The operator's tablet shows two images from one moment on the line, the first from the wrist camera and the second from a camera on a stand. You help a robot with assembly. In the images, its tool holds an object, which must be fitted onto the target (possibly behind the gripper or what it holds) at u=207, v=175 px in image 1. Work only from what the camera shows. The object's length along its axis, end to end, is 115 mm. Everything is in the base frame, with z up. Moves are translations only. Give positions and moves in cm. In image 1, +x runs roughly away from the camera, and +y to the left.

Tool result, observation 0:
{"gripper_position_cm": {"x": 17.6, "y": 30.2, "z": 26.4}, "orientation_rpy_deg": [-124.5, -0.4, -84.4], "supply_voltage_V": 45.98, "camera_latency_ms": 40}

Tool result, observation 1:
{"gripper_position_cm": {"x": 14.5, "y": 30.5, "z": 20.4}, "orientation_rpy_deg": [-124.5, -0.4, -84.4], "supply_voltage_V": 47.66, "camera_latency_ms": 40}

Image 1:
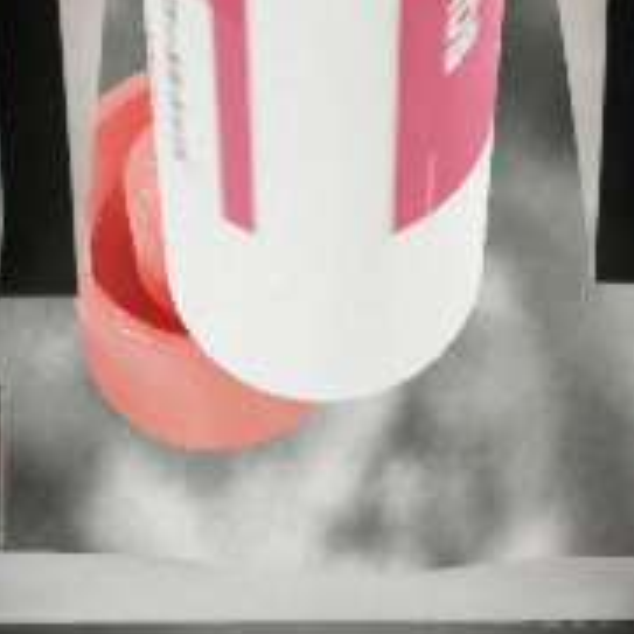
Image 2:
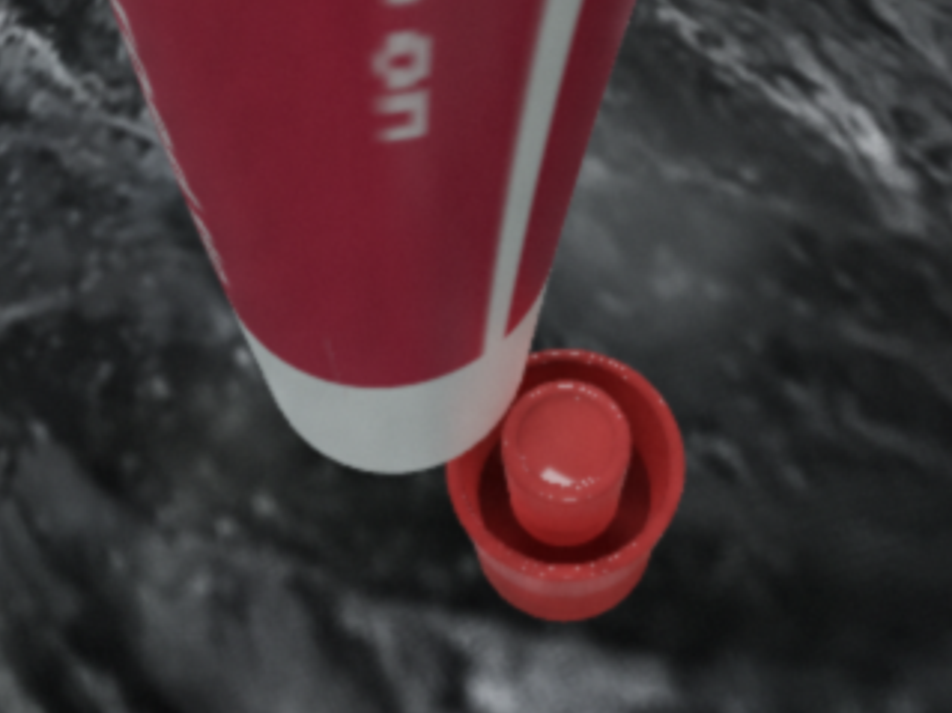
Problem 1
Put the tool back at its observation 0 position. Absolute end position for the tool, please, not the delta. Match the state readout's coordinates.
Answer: {"x": 17.6, "y": 30.2, "z": 26.4}
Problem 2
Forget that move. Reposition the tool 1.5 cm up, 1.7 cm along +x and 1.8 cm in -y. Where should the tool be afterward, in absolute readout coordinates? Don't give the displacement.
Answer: {"x": 16.2, "y": 28.7, "z": 21.9}
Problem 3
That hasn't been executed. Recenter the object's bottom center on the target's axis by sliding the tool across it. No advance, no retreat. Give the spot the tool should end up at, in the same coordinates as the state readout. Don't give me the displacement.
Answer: {"x": 15.4, "y": 31.3, "z": 20.4}
